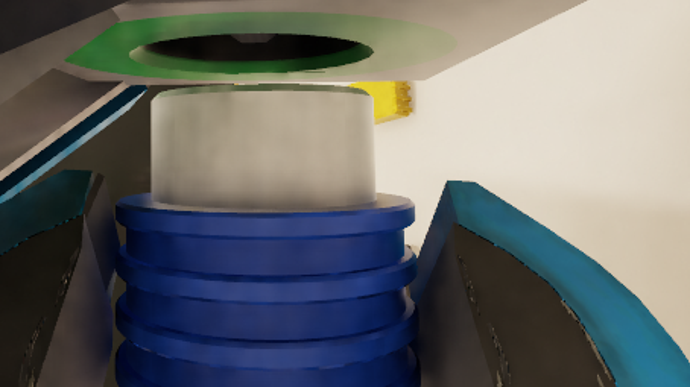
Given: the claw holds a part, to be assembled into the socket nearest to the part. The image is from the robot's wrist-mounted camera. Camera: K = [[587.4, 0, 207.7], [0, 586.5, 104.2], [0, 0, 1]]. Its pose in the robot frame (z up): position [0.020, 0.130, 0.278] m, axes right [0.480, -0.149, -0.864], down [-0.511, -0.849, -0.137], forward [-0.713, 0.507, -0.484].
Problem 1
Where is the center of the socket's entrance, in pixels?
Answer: [248, 56]

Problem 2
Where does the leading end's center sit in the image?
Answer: [260, 94]

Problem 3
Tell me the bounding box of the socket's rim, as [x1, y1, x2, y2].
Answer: [133, 33, 364, 71]

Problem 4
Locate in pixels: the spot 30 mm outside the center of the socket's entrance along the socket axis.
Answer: [252, 257]

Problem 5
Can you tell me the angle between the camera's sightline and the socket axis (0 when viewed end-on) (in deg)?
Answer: 81

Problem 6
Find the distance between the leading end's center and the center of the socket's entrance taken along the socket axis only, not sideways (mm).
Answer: 6

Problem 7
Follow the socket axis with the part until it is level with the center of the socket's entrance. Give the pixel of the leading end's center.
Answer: [259, 53]

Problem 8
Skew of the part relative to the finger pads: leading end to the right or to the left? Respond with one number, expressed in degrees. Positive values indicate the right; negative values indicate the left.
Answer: -1

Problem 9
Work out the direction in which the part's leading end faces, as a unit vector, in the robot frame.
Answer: [0.45, 0.89, 0.11]

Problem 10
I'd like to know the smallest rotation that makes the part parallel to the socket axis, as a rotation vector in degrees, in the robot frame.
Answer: [0, 0, 0]

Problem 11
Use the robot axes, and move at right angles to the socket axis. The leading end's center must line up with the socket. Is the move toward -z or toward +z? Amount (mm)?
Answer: 0 mm

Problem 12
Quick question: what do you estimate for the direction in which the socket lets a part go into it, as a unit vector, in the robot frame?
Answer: [0.45, 0.89, 0.11]

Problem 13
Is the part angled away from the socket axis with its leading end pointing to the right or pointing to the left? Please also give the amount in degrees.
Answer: 0 degrees

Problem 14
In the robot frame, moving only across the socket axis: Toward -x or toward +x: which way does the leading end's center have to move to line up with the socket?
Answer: -x

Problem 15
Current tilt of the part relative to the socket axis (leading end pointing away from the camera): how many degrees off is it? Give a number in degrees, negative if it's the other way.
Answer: 0
